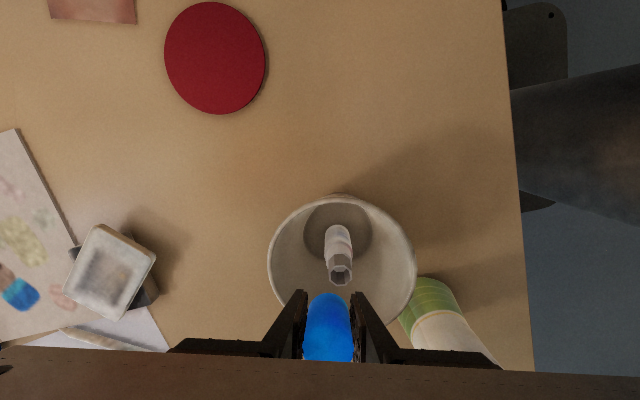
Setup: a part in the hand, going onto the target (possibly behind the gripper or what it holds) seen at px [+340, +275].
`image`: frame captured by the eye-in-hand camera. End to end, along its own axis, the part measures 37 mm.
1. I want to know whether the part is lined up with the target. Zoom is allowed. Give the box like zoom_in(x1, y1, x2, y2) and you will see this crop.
zoom_in(270, 180, 490, 400)
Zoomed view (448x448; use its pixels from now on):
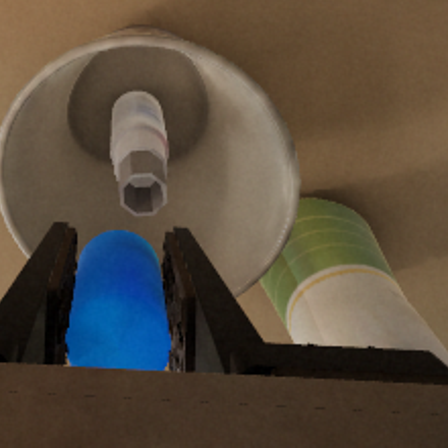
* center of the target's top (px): (143, 195)
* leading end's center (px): (118, 269)
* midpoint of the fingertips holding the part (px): (119, 274)
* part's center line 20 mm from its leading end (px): (118, 306)
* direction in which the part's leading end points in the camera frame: [0.03, -0.06, 1.00]
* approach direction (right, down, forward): [0.03, -0.25, 0.97]
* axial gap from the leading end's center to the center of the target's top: 47 mm
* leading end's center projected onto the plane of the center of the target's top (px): (118, 186)
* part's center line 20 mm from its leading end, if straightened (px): (118, 320)
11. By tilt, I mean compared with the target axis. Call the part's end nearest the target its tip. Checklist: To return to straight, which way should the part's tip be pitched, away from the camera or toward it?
The tip should be pitched 11.1° toward the camera.
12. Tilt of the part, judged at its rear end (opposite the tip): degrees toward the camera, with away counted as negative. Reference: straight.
11.1°
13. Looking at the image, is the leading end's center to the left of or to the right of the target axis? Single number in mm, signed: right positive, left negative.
-9
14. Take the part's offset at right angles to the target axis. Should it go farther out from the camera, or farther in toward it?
Farther out from the camera, 4 mm.
